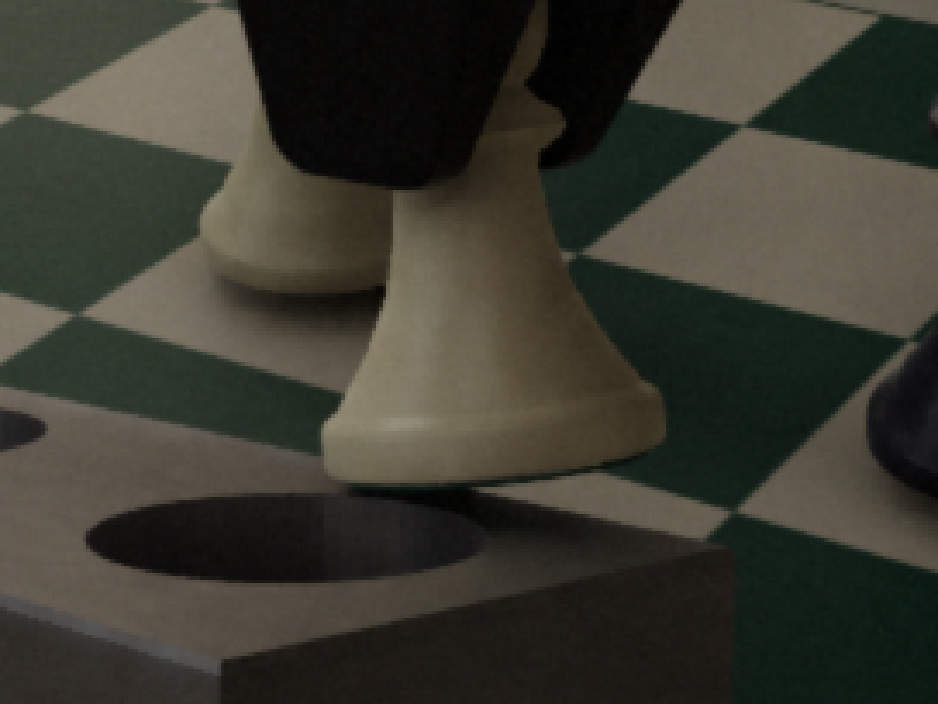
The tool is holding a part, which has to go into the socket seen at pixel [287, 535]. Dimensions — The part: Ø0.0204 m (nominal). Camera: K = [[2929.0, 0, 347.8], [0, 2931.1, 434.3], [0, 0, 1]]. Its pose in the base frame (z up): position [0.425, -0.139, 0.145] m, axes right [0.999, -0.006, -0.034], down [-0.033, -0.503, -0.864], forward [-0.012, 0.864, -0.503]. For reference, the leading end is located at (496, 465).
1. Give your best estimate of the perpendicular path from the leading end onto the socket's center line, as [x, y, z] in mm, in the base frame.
[-12.2, -10.8, 4.3]
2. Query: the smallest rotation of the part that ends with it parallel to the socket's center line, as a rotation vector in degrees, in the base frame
[4, 6, -2]
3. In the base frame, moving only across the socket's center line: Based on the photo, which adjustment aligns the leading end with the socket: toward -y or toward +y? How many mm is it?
-y, 10.8 mm
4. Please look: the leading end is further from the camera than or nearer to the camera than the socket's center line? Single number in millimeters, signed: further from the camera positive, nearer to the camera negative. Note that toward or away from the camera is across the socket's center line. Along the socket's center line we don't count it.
+11.8
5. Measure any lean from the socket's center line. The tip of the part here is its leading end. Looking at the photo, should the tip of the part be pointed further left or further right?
It should be pointed further left.
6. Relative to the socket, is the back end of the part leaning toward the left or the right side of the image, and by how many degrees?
Toward the left side, 6 degrees
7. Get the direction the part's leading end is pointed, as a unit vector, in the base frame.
[0.08, -0.40, -0.91]
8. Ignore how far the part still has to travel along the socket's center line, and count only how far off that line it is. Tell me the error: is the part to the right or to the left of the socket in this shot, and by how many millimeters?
To the right, 12.1 millimeters
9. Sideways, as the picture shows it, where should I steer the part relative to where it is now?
Further left
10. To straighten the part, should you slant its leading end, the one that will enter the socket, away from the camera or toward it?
away
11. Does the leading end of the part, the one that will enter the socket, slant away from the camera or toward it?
toward
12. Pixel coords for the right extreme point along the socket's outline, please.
(489, 536)
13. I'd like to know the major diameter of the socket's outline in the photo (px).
403 px
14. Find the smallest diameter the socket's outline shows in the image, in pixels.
90 px
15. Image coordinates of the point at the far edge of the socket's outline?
(294, 493)
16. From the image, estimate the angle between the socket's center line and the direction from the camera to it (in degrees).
77°
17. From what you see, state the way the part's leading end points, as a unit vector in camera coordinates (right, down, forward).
[0.11, 0.99, 0.11]
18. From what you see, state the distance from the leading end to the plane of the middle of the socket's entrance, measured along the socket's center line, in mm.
1.7 mm
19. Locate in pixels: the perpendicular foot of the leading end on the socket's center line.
(287, 506)
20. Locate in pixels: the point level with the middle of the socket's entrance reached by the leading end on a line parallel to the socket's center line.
(496, 493)
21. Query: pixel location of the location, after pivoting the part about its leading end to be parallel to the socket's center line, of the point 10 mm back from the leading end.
(498, 299)
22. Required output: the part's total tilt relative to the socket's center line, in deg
8°
